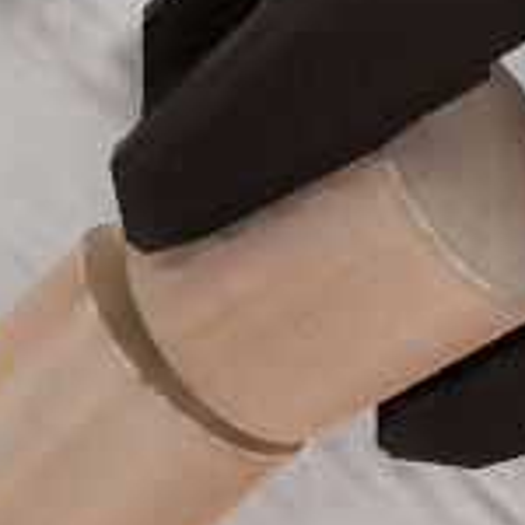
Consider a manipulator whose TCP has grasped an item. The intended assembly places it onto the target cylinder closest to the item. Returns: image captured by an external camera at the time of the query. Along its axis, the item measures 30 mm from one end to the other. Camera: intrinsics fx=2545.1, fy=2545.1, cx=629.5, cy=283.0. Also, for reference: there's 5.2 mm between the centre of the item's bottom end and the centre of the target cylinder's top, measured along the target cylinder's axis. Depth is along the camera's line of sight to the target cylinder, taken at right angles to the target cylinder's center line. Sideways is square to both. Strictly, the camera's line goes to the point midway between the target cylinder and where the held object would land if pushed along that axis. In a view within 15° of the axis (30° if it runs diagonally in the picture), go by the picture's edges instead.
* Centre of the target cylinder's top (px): (200, 336)
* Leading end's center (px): (237, 301)
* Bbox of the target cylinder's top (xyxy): [83, 219, 314, 458]
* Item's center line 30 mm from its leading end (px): (481, 155)
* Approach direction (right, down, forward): [-0.72, 0.62, 0.31]
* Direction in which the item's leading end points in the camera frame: [-0.78, 0.43, 0.46]
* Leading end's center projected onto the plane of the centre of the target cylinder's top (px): (199, 336)
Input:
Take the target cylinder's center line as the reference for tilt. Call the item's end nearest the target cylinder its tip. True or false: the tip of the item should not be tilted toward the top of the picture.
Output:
True
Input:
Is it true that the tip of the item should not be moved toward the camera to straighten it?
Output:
No
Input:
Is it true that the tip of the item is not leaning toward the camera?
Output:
Yes
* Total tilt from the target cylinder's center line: 14.5°
